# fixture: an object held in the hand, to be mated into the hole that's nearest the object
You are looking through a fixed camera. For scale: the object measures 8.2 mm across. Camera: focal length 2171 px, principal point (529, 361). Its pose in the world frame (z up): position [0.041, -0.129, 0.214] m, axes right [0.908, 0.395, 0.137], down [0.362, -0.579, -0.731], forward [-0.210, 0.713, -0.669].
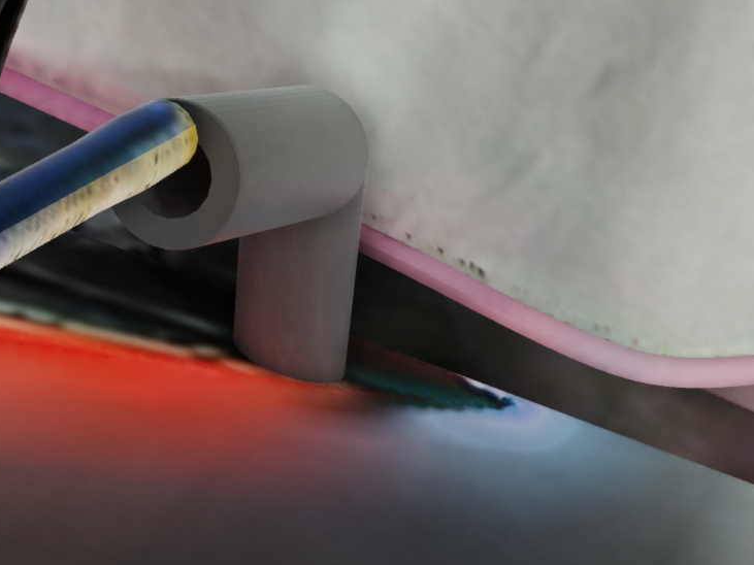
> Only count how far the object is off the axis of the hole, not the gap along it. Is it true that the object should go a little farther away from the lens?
Yes

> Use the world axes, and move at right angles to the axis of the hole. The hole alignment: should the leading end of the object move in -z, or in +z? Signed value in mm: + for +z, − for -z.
-3.9

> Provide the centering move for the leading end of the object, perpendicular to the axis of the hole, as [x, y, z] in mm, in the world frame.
[1.3, -2.1, -3.9]

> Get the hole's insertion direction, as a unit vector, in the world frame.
[0.00, 0.88, -0.48]

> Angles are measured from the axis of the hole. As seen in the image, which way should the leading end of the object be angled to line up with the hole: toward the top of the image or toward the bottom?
bottom

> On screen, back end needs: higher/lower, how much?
Higher, 11°

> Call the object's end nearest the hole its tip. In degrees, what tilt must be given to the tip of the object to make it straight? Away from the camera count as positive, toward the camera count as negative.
+3°

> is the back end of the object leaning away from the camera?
yes
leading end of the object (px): (165, 134)
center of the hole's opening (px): (170, 174)
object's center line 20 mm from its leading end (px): (77, 182)
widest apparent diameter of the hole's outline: 89 px
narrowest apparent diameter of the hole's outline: 79 px
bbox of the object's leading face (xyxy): [132, 99, 197, 169]
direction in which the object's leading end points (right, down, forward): [0.30, -0.34, 0.89]
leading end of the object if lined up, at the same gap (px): (164, 176)
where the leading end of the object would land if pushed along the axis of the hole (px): (171, 133)
